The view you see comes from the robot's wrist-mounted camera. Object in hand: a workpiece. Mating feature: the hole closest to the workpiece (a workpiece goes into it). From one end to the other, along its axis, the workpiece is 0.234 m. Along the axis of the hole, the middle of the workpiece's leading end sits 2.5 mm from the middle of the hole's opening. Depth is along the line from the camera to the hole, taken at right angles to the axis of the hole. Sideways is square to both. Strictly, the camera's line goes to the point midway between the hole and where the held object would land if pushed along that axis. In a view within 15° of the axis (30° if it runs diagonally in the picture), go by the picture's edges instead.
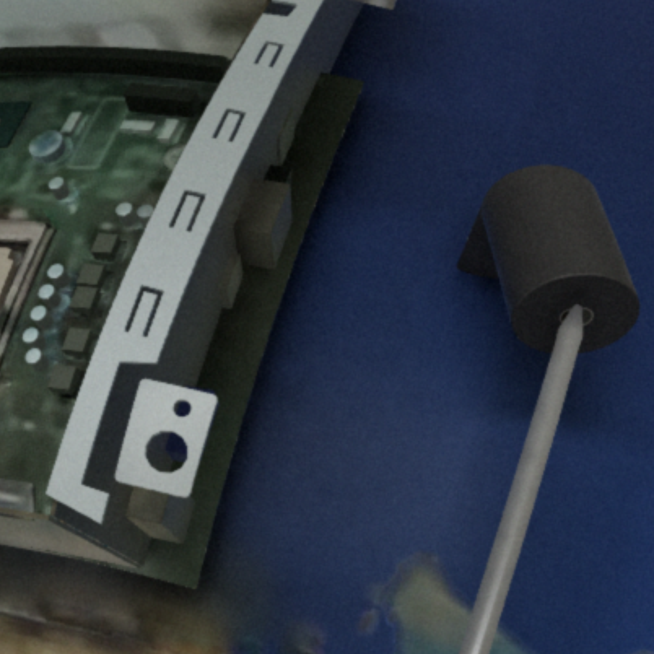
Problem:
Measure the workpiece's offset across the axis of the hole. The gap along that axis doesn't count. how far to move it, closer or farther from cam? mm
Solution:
farther, 8 mm
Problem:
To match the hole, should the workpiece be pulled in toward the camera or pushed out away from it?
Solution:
Pushed out
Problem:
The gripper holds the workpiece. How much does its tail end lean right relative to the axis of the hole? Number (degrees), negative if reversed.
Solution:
-22
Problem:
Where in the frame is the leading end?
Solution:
[578, 306]
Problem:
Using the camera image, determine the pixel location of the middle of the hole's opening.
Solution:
[576, 317]
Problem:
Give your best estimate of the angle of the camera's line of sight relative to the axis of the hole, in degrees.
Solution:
52 degrees
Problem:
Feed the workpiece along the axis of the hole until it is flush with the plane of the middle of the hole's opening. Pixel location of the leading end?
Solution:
[576, 299]
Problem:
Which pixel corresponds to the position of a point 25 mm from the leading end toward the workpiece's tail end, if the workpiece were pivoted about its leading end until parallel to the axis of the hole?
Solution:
[599, 379]
